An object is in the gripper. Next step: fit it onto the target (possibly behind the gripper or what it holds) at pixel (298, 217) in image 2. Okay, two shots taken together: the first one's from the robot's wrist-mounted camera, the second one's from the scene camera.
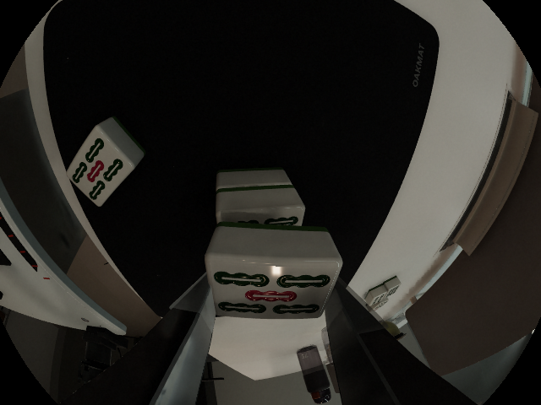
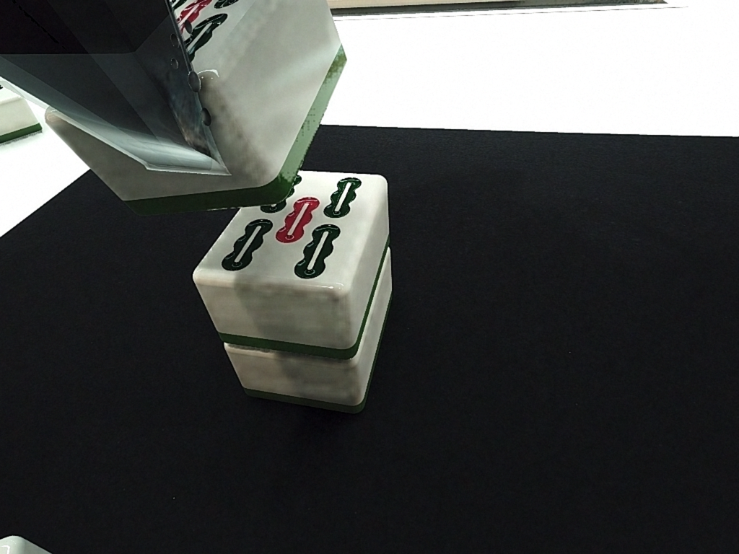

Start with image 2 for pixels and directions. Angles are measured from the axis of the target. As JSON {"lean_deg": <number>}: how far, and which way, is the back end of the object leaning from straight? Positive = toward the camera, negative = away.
{"lean_deg": 4}
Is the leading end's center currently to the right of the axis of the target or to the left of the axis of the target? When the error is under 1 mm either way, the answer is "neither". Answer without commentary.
left
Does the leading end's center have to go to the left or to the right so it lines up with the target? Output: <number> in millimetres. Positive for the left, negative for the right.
-5.9
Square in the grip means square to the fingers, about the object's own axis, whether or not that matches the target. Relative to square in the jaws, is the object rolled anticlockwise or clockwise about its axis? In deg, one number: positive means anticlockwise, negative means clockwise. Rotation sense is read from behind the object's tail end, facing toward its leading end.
0
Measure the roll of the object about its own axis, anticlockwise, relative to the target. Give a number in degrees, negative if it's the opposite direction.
-1
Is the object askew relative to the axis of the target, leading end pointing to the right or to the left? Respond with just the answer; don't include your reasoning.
right
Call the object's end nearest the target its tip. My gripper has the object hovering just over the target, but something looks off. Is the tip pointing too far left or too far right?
Too far right.
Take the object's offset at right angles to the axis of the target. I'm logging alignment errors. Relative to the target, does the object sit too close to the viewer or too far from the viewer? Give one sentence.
It sits too far from the viewer.
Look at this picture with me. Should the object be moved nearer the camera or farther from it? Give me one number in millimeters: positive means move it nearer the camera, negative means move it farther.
+2.9 mm
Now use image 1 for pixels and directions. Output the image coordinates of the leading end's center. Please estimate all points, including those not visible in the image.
[270, 256]
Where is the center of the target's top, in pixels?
[262, 234]
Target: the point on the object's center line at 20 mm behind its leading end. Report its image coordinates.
[271, 292]
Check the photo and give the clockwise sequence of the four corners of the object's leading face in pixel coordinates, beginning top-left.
[216, 219], [328, 225], [312, 283], [221, 279]
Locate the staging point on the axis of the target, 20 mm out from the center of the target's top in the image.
[270, 266]
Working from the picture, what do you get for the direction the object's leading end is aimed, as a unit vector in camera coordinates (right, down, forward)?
[-0.02, -0.41, 0.91]
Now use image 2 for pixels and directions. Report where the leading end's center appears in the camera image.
[250, 133]
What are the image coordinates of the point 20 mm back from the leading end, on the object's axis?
[188, 32]
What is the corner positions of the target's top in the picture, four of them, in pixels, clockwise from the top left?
[270, 165], [388, 173], [340, 292], [184, 272]
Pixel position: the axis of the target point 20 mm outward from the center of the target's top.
[280, 133]
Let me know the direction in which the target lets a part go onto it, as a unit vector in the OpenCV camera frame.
[0.06, 0.73, 0.68]
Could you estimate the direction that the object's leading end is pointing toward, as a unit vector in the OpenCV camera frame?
[0.30, 0.59, 0.75]
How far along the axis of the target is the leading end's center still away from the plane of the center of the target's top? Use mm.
19.7 mm
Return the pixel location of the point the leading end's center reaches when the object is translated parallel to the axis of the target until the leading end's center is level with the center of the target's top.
[271, 215]
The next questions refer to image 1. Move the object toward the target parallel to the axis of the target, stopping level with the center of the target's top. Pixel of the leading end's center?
[262, 225]
